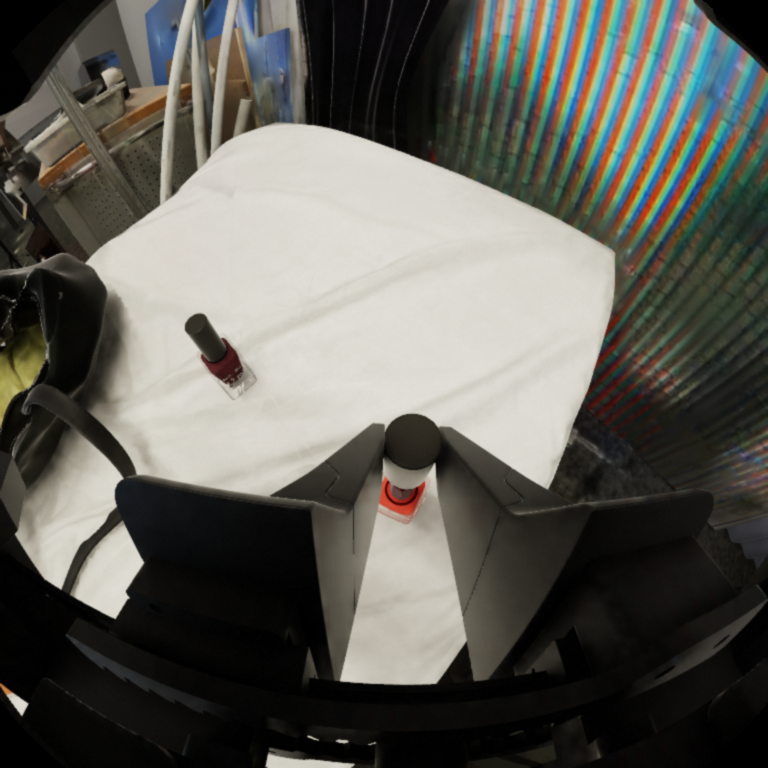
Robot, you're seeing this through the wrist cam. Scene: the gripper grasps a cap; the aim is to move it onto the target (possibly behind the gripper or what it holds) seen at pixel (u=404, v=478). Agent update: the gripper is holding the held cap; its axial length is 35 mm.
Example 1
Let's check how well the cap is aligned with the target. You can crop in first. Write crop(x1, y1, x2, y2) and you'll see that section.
crop(360, 430, 460, 530)
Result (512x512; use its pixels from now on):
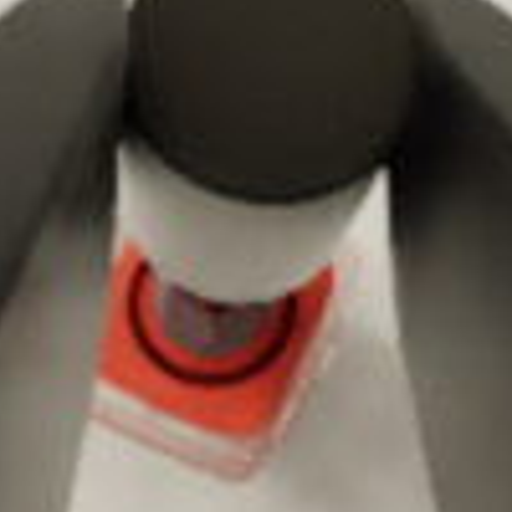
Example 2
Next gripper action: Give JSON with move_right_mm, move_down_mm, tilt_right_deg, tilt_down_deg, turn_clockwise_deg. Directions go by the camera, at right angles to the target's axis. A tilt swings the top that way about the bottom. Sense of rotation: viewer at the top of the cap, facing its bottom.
{"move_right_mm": 0.9, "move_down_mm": -2.2, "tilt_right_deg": 0, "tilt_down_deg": 0, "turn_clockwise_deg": 0}
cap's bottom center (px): (238, 192)
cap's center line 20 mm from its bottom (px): (255, 122)
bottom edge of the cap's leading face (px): (240, 304)
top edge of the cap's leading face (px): (236, 83)
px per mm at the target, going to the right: 11.0
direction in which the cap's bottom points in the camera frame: [0.01, 0.45, 0.89]
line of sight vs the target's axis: 12 degrees
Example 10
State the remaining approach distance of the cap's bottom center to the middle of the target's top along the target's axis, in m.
Hard to tell from nearly end-on: probably 0.0250 to 0.0420 m. A look from the side would help.
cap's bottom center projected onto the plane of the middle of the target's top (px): (218, 269)
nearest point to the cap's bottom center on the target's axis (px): (249, 163)
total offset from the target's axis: 0.0023 m
